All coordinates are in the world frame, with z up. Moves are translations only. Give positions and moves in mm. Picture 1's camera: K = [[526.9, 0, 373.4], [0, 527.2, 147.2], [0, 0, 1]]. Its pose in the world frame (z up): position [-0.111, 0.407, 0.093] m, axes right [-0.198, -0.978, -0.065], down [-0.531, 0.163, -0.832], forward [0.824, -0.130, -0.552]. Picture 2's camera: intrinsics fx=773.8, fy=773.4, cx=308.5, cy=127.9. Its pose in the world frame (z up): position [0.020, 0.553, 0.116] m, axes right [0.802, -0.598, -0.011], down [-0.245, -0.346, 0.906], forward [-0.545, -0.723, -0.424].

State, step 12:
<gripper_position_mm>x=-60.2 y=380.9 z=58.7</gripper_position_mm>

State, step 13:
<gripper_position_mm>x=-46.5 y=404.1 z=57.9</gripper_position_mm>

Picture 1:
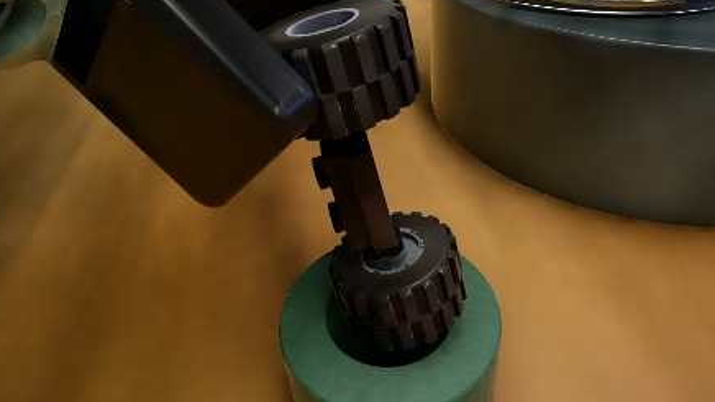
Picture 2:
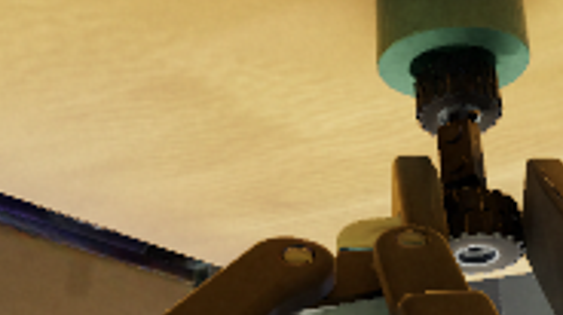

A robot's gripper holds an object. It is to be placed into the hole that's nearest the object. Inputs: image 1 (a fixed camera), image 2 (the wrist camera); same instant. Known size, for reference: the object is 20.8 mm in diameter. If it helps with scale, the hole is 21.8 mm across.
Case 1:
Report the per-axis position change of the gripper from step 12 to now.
x=13.7 y=23.2 z=-0.8

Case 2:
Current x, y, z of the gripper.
x=-46.5 y=404.1 z=57.9
